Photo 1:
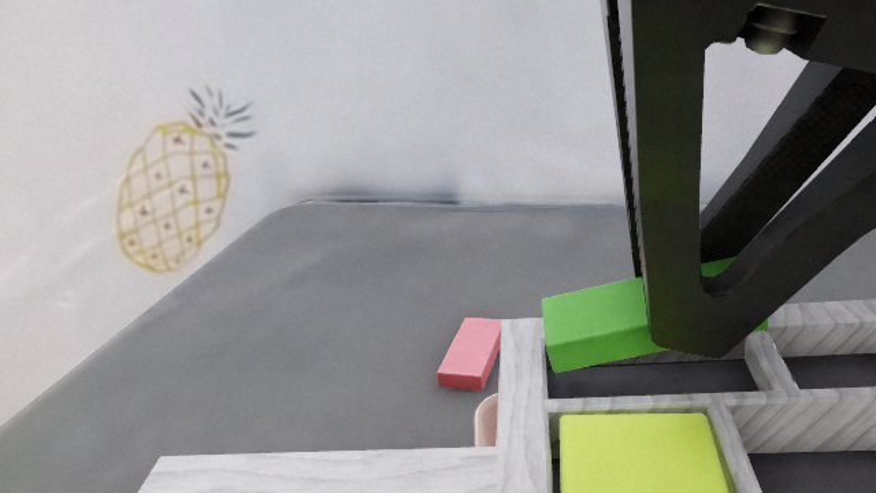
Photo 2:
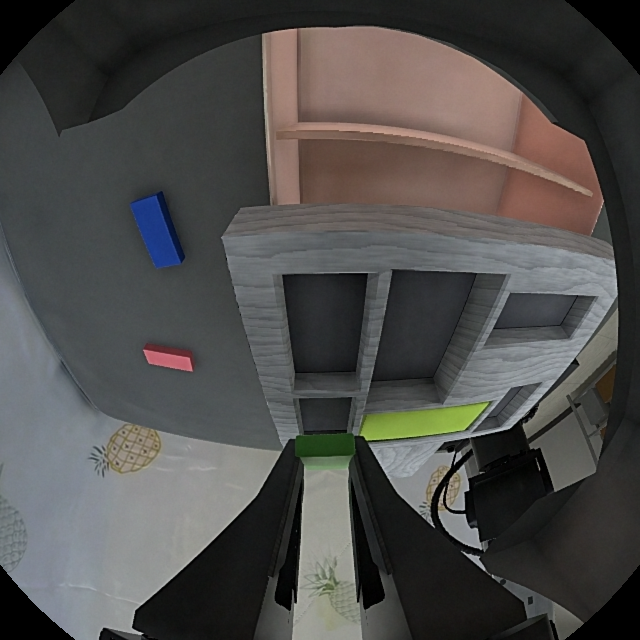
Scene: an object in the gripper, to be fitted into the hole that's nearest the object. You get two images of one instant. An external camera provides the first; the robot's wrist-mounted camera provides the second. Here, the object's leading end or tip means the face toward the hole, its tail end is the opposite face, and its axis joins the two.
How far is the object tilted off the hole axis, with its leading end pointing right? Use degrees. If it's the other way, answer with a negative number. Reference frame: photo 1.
10
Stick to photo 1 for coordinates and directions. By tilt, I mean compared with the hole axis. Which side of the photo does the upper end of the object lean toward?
The left.
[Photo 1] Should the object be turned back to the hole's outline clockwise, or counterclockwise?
clockwise
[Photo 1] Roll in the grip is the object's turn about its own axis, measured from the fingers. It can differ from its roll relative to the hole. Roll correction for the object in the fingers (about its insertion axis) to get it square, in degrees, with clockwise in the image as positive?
2°
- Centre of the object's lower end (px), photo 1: (650, 327)
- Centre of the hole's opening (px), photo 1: (650, 362)
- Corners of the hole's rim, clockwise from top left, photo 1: (542, 339), (747, 329), (776, 389), (544, 397)
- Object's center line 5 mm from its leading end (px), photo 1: (645, 308)
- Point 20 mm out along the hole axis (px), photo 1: (649, 282)
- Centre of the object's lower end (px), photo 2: (325, 445)
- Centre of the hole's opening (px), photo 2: (325, 426)
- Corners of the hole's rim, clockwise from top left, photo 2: (294, 399), (358, 397), (348, 445), (302, 446)
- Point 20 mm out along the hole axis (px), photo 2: (327, 472)
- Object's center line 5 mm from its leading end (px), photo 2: (326, 458)
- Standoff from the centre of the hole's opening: 8.7 mm
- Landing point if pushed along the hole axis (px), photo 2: (325, 426)
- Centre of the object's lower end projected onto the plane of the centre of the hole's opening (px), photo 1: (650, 361)
